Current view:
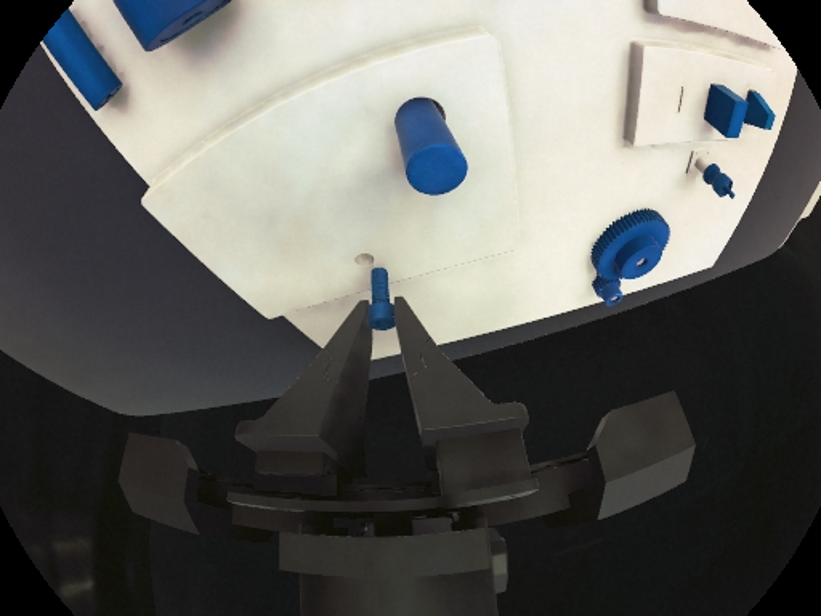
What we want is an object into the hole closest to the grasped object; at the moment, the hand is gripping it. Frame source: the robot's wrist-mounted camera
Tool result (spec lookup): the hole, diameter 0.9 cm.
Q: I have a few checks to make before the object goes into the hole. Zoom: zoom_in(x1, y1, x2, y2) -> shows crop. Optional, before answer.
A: zoom_in(270, 200, 440, 370)
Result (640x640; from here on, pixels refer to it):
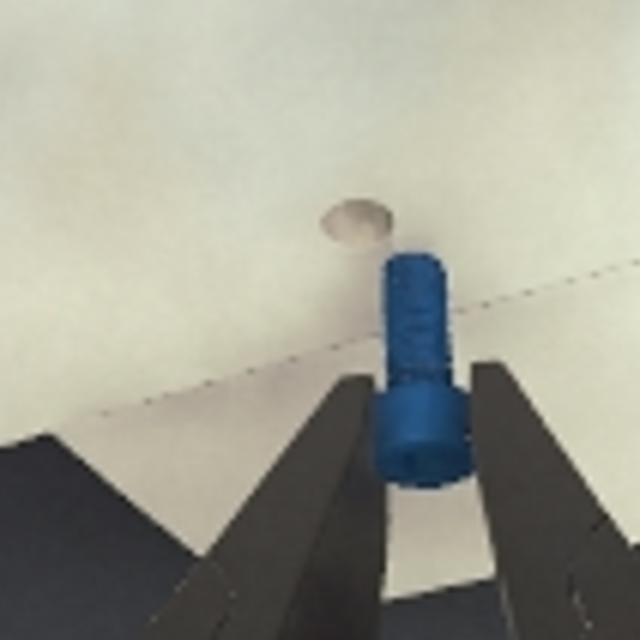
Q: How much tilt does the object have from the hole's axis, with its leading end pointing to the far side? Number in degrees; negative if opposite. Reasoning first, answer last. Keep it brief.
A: If it were straight, the object would be seen about 50° from end-on
It's seen about 53° from end-on
Its rear end leans 53 - 50 = 3° to the far side, so its leading end points to the near side
Answer: -3
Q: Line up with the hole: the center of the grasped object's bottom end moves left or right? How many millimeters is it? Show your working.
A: Leading end at (414, 269), hole at (358, 224)
Gap along the axis ≈ 6.2 mm
Pushed straight in, it lands at (412, 232)
Its miss has a component of 53.7 px right
Scale that way ≈ 7.79 px/mm
Offset = 53.7 / 7.79 = 6.9 mm
Answer: Left, 6.9 mm
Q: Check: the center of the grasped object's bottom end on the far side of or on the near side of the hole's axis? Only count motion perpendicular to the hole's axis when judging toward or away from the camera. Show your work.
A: Leading end at (414, 269), hole at (358, 224)
Gap along the axis ≈ 6.2 mm
Pushed straight in, it lands at (412, 232)
Its miss has a component of 10.7 px to the far side
Scale that way ≈ 5.25 px/mm
Offset = 10.7 / 5.25 = 2.0 mm
Answer: Far side
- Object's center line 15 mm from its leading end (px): (421, 369)
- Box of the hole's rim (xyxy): [323, 200, 393, 248]
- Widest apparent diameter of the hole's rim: 70 px
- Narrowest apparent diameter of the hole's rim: 48 px
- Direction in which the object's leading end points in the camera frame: [-0.11, -0.86, 0.50]
